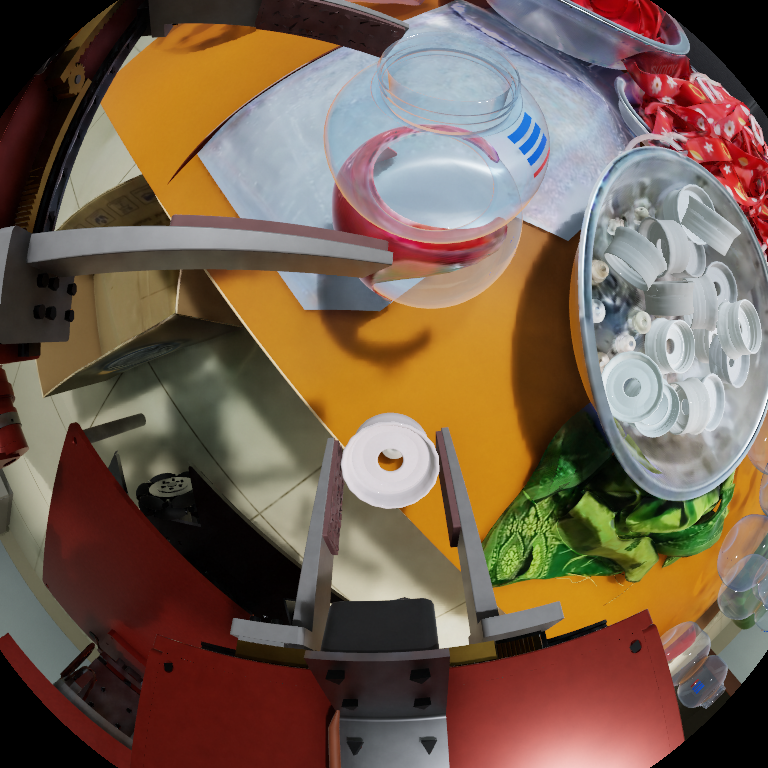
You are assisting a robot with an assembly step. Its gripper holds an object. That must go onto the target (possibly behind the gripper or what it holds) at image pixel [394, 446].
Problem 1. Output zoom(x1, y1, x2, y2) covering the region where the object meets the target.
zoom(320, 390, 460, 530)
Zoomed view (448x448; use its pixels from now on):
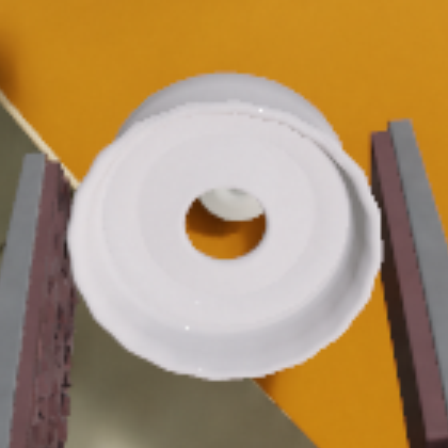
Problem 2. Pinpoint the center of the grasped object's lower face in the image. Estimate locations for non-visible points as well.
(226, 189)
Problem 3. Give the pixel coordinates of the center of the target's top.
(236, 182)
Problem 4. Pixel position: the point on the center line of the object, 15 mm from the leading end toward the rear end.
(224, 227)
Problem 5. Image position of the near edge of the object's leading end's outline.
(236, 72)
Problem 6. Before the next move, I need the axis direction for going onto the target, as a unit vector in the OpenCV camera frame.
[0.05, -0.11, 0.99]
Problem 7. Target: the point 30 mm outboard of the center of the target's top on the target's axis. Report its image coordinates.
(232, 235)
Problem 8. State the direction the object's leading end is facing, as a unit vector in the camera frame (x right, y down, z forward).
[0.03, -0.21, 0.98]
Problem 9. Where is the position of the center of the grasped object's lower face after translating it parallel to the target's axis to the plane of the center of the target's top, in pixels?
(230, 146)
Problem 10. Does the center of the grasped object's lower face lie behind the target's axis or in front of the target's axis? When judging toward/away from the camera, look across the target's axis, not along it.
in front
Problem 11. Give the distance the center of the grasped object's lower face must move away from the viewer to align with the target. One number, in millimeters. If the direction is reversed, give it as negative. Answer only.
7.1
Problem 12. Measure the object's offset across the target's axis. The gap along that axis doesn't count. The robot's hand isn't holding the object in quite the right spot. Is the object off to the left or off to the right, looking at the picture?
It's off to the left.
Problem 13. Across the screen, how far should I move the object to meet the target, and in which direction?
1.8 mm to the right
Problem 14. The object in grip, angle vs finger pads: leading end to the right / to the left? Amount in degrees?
0 degrees
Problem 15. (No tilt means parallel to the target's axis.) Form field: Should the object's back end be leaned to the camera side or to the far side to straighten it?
The back end should be leaned 6° to the camera side.
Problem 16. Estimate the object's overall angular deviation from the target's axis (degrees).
6
